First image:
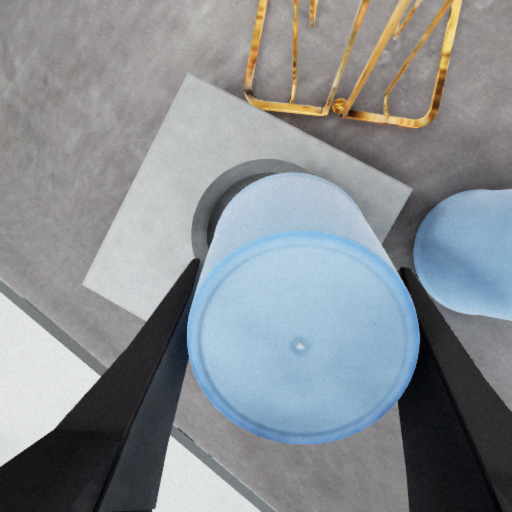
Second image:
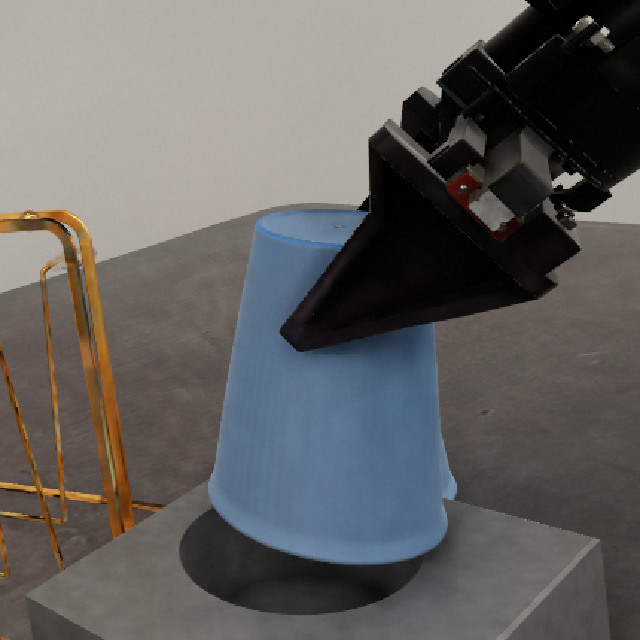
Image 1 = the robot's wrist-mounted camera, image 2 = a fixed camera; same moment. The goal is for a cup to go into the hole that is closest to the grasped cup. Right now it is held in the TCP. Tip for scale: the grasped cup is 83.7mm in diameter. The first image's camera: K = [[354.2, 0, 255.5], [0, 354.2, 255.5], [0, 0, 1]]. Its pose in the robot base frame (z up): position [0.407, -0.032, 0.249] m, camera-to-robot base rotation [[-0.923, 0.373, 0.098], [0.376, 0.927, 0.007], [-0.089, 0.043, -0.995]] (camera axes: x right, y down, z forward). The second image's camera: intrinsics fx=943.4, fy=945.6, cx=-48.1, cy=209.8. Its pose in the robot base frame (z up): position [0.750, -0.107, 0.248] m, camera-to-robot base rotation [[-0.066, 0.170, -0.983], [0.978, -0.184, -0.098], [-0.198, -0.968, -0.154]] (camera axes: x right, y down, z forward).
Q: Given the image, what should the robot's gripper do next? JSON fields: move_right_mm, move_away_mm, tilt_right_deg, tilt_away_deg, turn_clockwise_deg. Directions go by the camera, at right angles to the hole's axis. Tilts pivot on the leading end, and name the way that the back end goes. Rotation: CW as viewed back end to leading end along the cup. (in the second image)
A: {"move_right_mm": -11.7, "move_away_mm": -12.2, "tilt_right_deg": -10, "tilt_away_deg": 1, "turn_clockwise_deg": 0}
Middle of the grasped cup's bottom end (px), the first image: x=290, y=252
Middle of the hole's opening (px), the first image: x=265, y=235
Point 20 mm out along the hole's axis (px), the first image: x=263, y=234
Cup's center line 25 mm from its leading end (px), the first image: x=291, y=264
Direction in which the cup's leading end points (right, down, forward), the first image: [0.07, -0.22, 0.97]
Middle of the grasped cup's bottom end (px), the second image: x=322, y=501
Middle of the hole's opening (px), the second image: x=295, y=544
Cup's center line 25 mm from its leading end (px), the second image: x=326, y=440
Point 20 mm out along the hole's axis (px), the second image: x=288, y=494
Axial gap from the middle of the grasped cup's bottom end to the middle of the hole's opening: 10 mm
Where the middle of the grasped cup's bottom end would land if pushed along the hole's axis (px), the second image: x=326, y=526
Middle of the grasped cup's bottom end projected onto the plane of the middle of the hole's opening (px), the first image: x=290, y=252
